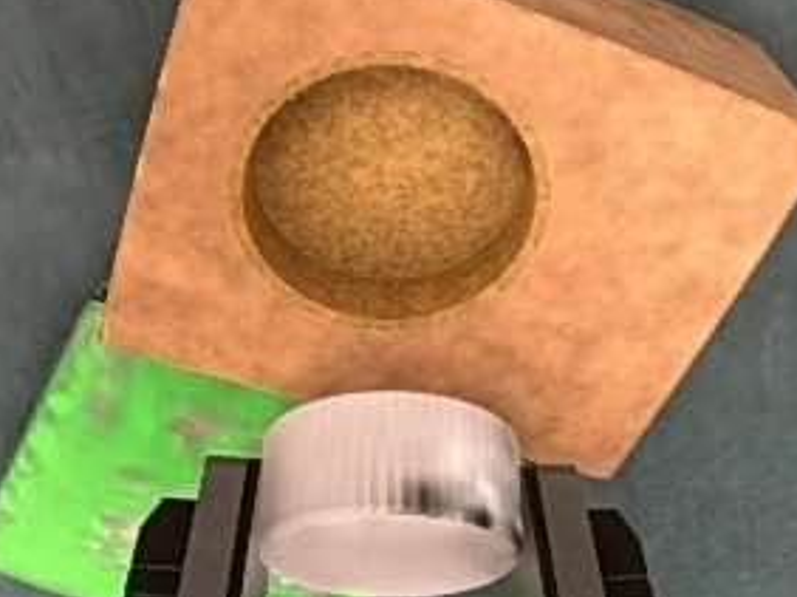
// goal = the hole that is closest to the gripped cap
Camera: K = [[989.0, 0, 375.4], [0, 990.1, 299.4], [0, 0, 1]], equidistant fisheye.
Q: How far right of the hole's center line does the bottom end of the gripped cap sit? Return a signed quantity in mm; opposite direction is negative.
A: 0.3

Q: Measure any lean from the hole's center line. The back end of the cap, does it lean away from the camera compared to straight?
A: Yes

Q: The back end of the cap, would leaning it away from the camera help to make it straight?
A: No

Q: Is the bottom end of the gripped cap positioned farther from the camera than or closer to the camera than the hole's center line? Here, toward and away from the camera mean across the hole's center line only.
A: Farther

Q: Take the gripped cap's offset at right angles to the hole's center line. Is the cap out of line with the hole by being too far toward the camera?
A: No
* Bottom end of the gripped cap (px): (390, 442)
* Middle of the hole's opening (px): (389, 201)
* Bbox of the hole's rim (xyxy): [241, 65, 536, 319]
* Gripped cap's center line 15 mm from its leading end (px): (389, 555)
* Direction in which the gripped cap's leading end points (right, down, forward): [0.02, -0.83, 0.55]
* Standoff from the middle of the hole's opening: 19.2 mm
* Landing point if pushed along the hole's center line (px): (390, 346)
